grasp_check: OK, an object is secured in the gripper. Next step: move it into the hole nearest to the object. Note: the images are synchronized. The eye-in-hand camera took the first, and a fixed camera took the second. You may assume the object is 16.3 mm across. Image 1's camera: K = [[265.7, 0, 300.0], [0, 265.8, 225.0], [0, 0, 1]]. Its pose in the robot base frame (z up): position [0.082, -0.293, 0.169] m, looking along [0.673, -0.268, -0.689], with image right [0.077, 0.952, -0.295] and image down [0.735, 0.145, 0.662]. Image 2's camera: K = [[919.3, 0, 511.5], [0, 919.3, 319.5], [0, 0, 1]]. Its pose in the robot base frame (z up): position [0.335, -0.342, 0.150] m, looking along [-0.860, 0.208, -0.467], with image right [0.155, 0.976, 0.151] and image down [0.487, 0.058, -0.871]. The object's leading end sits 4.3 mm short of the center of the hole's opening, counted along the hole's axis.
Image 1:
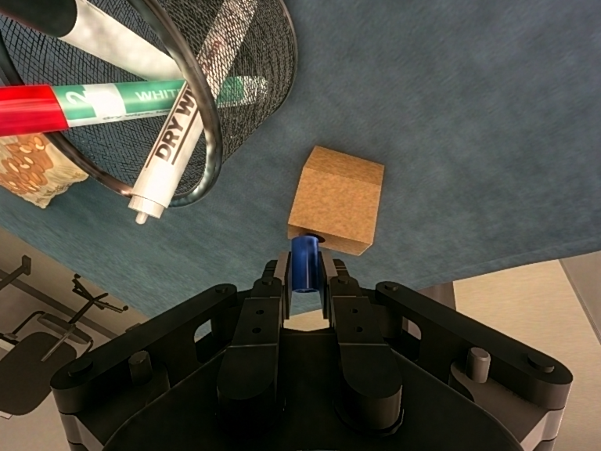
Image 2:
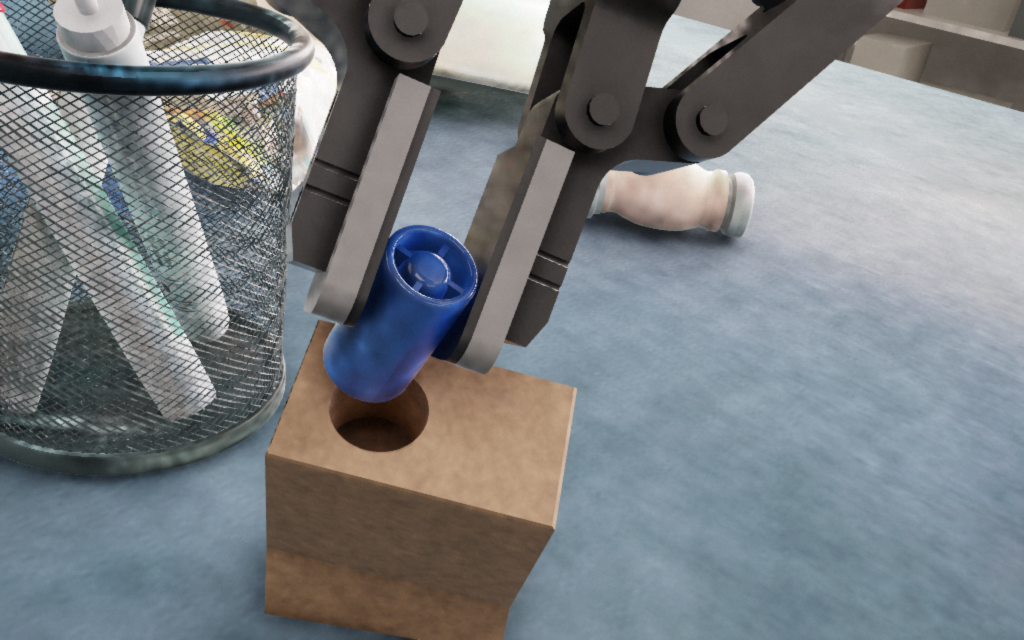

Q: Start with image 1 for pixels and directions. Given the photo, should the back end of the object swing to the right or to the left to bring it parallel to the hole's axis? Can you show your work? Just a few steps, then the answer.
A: Leading end at [304, 240]
30 mm back along its center line: [305, 290]
If it were straight, that would be at [292, 289]
The difference has a component of 13.5 px to the right
At about 1.78 px/mm, that's 13.5 / 1.78 = 7.6 mm
Its back end leans asin(7.6 / 30) = 15° that way, so its leading end points to the left
Answer: Left

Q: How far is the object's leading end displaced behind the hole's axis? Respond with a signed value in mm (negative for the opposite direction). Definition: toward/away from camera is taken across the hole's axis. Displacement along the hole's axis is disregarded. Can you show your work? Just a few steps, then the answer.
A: Image 1: leading end at [304, 240], hole at [311, 237]
Image 2: leading end at [367, 362], hole at [379, 407]
Let g be the gap along the axis, d the offset away from image 1's camera, and s the offset to the right in image 1
s ≈ -4.0 mm
In image 1 it looks 2.3 mm out along the axis: 0.95 g + 0.31 d = 2.3
In image 2 it looks 7.5 mm out along the axis: 0.52 g - 0.85 d - 0.09 s = 7.5
Solving: g = 4.3 mm, d = -5.8 mm
Answer: -5.8

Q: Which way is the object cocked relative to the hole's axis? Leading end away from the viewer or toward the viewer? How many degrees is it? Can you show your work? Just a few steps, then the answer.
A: If it were straight, the object would be seen about 73° from end-on
It's seen about 72° from end-on
Its back end leans 73 - 72 = 1° toward the viewer, so its leading end points away from the viewer
Answer: 1° away
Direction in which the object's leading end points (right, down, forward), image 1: [-0.02, -0.93, 0.36]
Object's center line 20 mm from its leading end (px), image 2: [408, 300]
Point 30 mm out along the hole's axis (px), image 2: [397, 304]
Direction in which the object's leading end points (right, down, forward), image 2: [-0.44, 0.52, 0.73]
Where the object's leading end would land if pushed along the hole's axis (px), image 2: [365, 375]
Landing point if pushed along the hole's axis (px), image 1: [306, 233]

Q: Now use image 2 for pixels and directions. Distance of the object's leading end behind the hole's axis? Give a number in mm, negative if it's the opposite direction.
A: 6.2
